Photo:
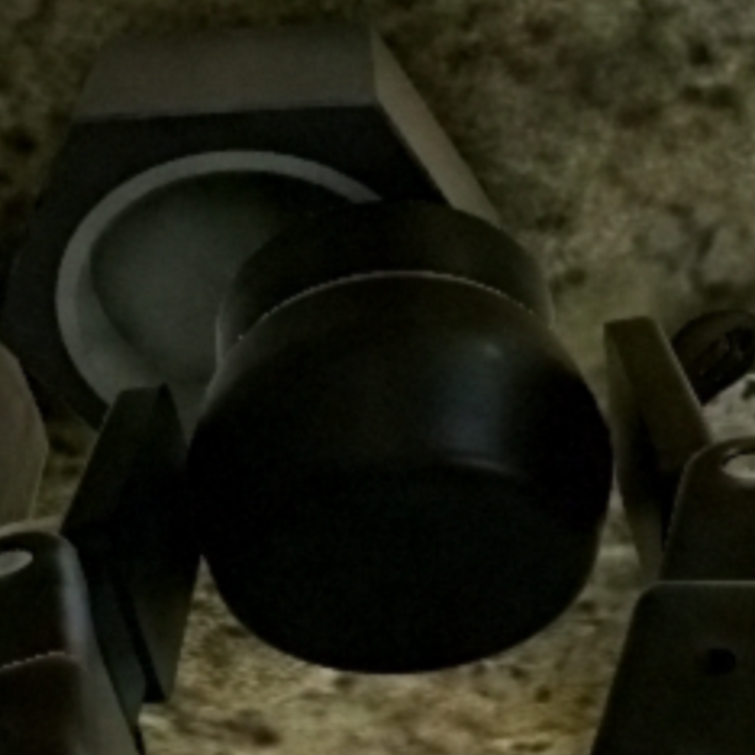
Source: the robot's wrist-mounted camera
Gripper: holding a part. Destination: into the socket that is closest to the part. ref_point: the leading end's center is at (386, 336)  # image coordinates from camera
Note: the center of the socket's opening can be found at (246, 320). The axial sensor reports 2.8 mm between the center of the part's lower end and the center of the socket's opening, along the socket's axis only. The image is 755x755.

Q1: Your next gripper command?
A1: Tilt the part's tail end 4° towards the camera, pivoting on its leading end. Shift the part 19.8 mm left and 0.7 mm towards the camera. Then push it straight in.
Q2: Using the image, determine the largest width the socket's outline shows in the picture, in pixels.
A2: 344 px
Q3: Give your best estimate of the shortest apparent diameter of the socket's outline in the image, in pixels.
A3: 272 px
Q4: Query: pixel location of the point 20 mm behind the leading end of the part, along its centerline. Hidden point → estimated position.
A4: (396, 442)
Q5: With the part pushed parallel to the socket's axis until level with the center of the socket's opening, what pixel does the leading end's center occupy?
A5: (385, 324)
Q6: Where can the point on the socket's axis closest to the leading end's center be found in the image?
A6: (245, 332)
